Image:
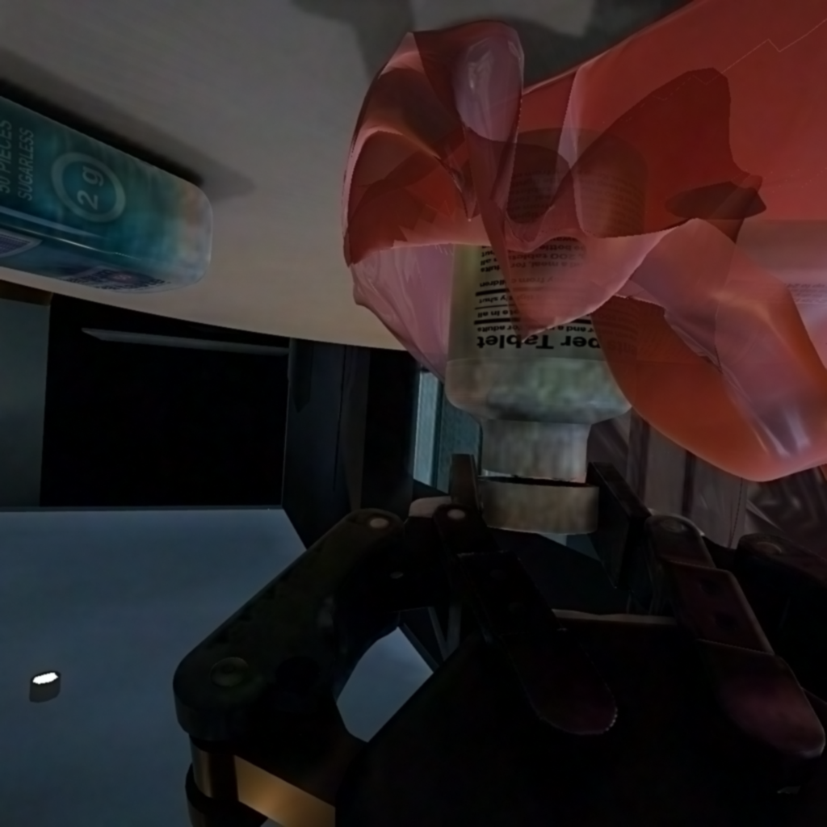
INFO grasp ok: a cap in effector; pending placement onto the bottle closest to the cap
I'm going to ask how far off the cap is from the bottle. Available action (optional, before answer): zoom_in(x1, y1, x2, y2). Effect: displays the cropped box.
zoom_in(430, 410, 650, 630)
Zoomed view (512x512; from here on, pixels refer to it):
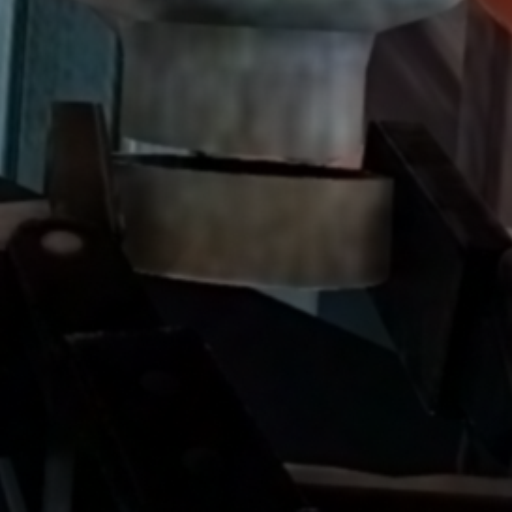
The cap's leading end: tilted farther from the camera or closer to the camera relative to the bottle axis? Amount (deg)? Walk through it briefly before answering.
Leading end at x=237, y=165
10 mm back along its center line: x=234, y=241
If it were straight, that would be at x=233, y=240
The difference has a component of 1.0 px closer to the camera
At about 1.4 px/mm, that's 1.0 / 1.4 = 0.7 mm
Its back end leans asin(0.7 / 10) = 4° that way, so its leading end points farther from the camera
Final answer: 4° farther
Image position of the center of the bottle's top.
x=237, y=141
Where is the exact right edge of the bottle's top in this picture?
x=362, y=150
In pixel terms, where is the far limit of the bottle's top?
x=238, y=129
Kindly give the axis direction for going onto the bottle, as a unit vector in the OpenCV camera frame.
[0.05, -1.00, -0.01]
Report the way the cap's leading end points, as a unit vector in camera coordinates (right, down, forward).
[0.06, -1.00, 0.06]
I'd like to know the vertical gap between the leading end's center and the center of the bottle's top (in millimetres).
3.4
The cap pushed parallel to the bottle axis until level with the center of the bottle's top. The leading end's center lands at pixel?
x=238, y=139
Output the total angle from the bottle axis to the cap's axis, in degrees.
4
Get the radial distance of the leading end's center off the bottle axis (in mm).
2.1
